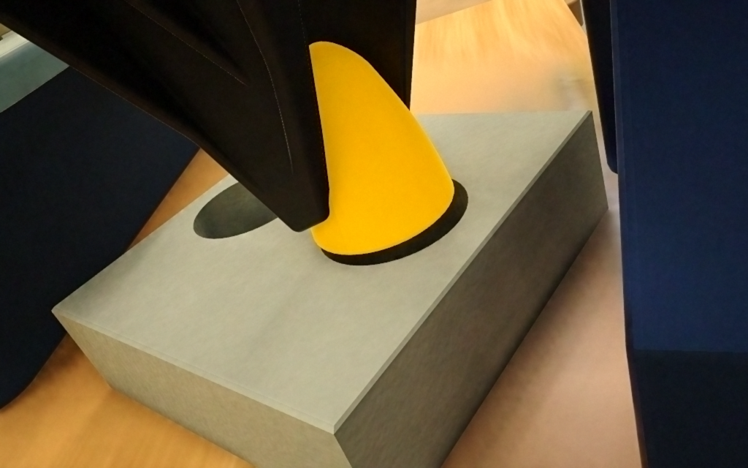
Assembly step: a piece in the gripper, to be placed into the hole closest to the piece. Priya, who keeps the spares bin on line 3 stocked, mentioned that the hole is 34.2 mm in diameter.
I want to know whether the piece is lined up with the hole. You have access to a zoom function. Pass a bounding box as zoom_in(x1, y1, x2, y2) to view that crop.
zoom_in(210, 0, 620, 410)
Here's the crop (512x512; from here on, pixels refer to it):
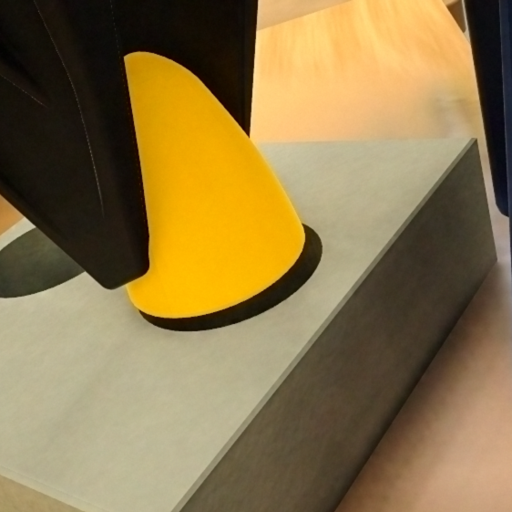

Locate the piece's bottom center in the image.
(216, 263)

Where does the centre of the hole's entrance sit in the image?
(227, 270)

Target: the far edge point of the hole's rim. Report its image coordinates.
(211, 230)

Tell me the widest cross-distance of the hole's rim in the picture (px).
195 px

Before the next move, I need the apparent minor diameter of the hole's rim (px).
95 px

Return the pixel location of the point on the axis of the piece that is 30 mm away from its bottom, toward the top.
(153, 107)

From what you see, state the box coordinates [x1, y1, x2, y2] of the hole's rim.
[136, 218, 322, 331]

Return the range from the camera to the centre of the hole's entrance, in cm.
14.0 cm

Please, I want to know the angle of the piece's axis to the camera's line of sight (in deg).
63 degrees

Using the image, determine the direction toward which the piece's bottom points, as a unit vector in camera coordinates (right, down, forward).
[0.34, 0.81, 0.48]

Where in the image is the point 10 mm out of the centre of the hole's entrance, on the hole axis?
(209, 222)

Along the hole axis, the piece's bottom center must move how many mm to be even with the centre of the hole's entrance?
1.5 mm

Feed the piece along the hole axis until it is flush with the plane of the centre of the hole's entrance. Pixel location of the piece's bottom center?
(219, 270)

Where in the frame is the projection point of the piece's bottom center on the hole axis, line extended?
(224, 263)

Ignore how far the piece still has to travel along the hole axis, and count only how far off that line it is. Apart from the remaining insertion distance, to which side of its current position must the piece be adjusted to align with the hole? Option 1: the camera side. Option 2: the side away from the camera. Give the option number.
1

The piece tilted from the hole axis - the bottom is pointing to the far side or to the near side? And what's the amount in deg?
Near side, 1 degree

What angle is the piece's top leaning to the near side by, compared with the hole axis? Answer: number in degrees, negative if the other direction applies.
-1

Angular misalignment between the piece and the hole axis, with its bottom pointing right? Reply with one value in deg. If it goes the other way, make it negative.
+1

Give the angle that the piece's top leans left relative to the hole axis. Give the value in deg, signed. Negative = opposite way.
+1

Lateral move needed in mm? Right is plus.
1.4 mm

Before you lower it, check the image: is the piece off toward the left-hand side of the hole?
Yes
